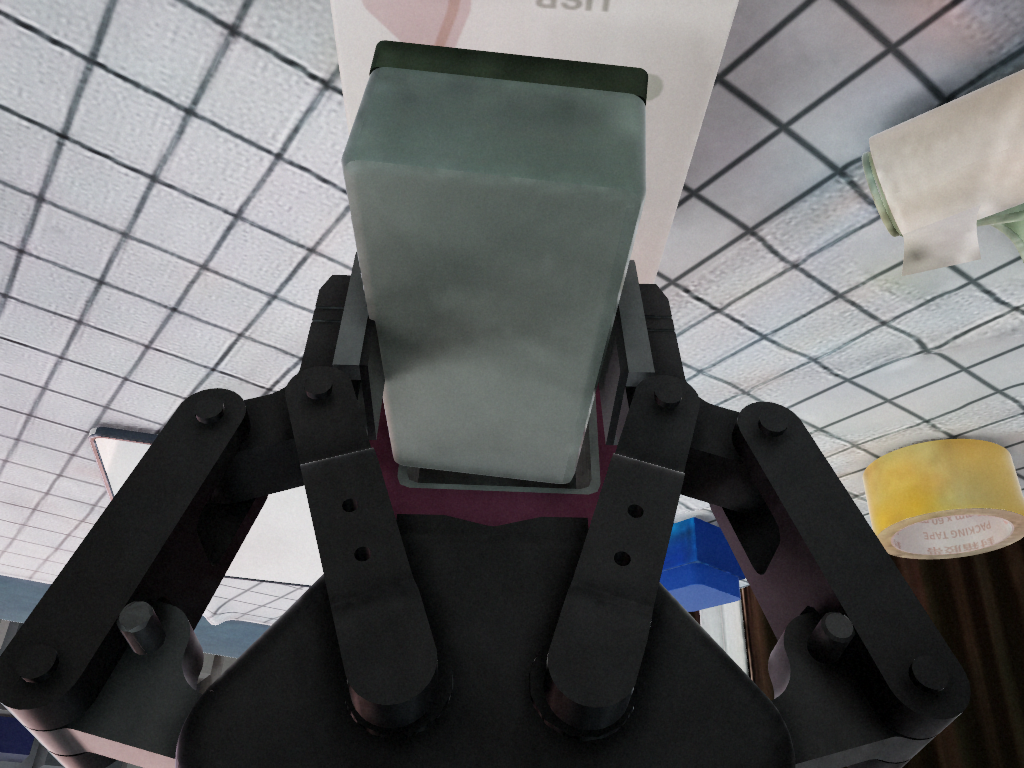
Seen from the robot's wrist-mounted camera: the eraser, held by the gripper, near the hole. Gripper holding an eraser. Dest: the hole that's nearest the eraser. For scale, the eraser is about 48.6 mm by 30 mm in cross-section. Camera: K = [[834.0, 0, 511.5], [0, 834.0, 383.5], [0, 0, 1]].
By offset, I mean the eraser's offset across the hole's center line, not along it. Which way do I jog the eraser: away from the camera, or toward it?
toward
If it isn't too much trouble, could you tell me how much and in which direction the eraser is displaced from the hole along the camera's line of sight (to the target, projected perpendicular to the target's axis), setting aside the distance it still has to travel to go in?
1.2 mm away from the camera
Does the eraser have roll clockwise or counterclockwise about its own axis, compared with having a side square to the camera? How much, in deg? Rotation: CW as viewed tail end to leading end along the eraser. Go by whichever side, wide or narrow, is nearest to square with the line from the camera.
5 degrees clockwise
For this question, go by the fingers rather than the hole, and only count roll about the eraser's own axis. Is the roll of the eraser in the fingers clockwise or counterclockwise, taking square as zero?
clockwise
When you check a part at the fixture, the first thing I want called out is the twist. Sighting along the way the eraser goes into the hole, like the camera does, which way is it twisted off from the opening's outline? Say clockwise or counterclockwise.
clockwise
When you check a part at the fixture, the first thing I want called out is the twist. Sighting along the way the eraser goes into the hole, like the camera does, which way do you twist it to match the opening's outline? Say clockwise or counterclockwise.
counterclockwise
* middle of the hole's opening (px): (500, 434)
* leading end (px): (488, 428)
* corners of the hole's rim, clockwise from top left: (415, 382), (588, 389), (591, 489), (406, 482)
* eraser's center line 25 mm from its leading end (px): (490, 381)
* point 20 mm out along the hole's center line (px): (503, 398)
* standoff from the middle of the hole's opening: 0.5 mm
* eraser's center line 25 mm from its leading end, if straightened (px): (490, 382)
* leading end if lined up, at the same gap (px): (500, 433)
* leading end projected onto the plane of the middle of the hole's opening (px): (488, 429)
